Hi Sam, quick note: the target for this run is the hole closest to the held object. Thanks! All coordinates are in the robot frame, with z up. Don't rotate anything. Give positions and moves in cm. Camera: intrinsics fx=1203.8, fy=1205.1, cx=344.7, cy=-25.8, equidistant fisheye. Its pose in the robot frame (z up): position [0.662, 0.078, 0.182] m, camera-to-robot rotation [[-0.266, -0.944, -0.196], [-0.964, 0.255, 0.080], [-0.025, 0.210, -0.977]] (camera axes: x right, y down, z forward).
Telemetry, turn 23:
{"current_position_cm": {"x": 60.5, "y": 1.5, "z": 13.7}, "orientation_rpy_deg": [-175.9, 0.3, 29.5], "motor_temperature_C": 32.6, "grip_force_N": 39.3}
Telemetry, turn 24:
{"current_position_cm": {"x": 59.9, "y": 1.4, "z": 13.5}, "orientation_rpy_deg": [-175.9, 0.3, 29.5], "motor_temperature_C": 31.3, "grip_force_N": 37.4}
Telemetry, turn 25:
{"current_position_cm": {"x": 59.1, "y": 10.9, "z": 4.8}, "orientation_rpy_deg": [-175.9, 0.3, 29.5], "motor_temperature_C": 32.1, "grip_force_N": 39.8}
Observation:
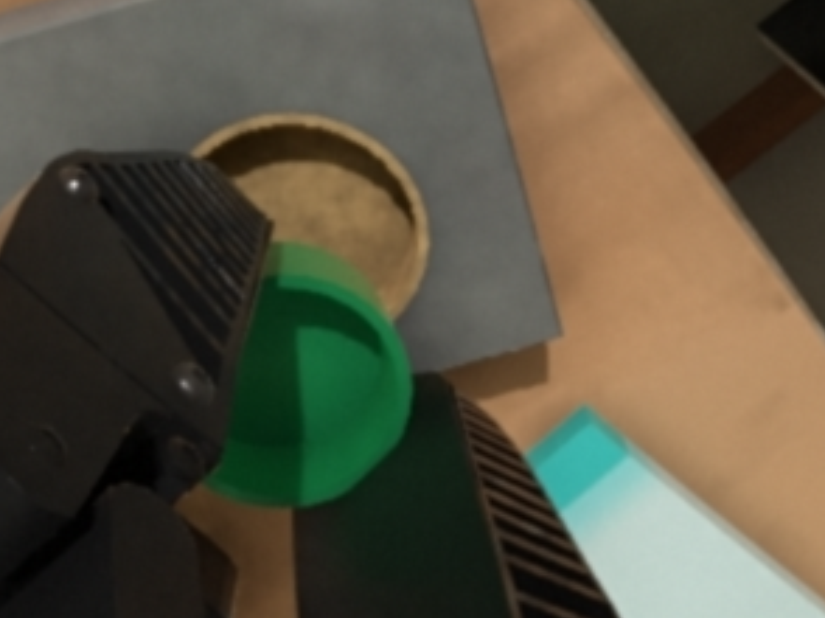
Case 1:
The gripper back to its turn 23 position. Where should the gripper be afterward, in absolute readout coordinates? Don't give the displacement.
{"x": 60.5, "y": 1.5, "z": 13.7}

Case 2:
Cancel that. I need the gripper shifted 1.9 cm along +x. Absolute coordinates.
{"x": 61.0, "y": 10.9, "z": 4.8}

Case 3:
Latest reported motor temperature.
32.1 C
